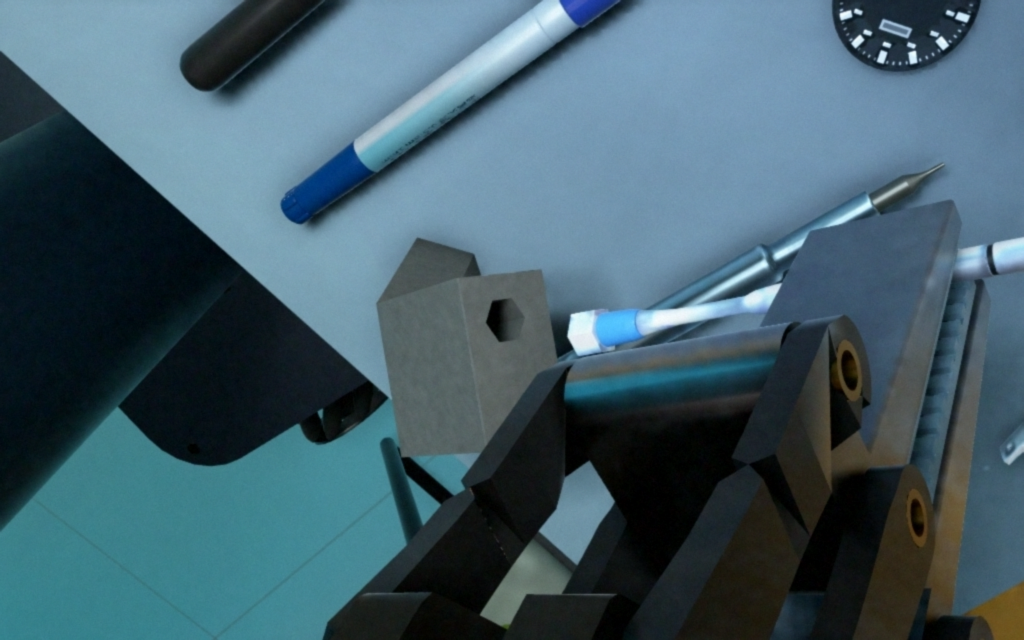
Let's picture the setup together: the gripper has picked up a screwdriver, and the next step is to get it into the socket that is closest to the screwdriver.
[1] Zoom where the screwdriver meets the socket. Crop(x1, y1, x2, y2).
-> crop(450, 220, 810, 580)
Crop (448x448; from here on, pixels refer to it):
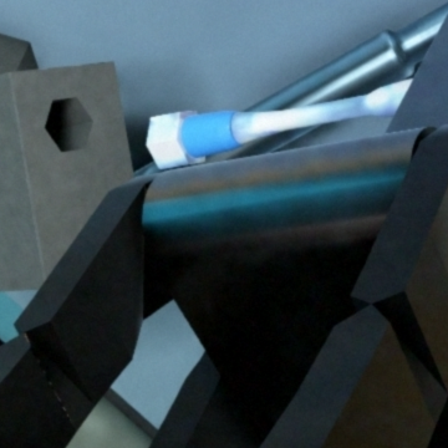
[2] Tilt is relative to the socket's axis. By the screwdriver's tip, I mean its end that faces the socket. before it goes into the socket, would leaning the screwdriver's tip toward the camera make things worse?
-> yes
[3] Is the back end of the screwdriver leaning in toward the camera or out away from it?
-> away
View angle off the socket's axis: 35°
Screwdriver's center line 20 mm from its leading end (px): (270, 123)
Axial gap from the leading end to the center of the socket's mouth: 22.0 mm
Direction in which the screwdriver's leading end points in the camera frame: [-0.77, 0.16, 0.62]
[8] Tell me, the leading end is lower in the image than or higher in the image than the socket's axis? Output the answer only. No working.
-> Lower
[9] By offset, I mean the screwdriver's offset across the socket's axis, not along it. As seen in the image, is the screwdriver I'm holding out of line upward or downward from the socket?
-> downward
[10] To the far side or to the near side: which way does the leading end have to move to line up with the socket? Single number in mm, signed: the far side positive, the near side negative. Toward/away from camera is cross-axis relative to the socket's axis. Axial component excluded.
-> -1.5
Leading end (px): (162, 142)
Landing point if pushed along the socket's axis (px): (84, 158)
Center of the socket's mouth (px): (69, 124)
